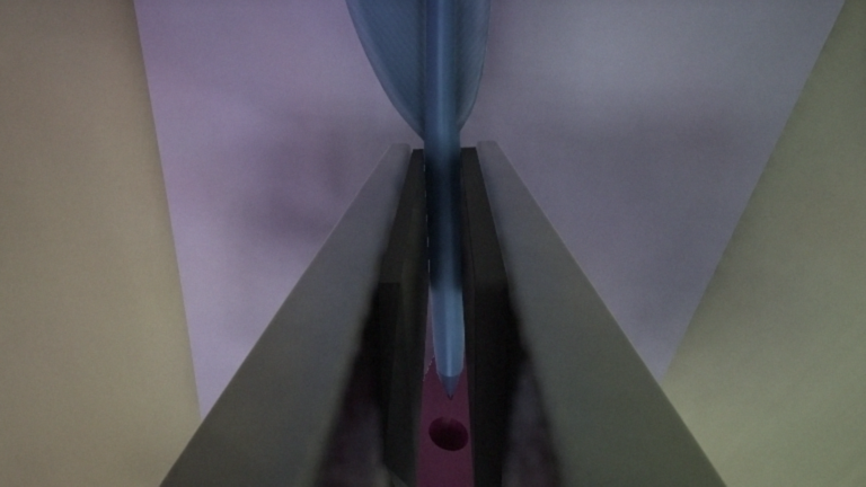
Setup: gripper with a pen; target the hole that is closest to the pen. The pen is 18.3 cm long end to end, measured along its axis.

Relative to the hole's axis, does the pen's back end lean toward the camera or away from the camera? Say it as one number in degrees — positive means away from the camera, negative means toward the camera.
+1
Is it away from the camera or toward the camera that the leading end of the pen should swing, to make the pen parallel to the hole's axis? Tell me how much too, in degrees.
away, 1°
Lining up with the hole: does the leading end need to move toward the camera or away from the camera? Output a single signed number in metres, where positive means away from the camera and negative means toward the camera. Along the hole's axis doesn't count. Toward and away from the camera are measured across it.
-0.0063
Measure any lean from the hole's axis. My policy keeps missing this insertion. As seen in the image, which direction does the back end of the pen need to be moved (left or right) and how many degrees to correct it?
Right, 16 degrees
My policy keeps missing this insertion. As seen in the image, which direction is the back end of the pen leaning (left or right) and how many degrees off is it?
Left, 16 degrees
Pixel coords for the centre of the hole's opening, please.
[448, 433]
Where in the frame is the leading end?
[450, 399]
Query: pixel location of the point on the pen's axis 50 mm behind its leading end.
[440, 190]
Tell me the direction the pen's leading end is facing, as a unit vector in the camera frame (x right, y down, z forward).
[0.06, 0.91, 0.41]
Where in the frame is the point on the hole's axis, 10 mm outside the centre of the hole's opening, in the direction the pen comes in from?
[459, 402]
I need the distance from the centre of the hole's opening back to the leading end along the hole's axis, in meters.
0.0034 m
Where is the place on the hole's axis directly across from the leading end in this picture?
[452, 423]
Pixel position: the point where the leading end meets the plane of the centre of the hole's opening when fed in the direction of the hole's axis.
[447, 409]
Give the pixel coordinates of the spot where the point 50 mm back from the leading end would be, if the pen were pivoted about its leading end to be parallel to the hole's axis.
[514, 205]
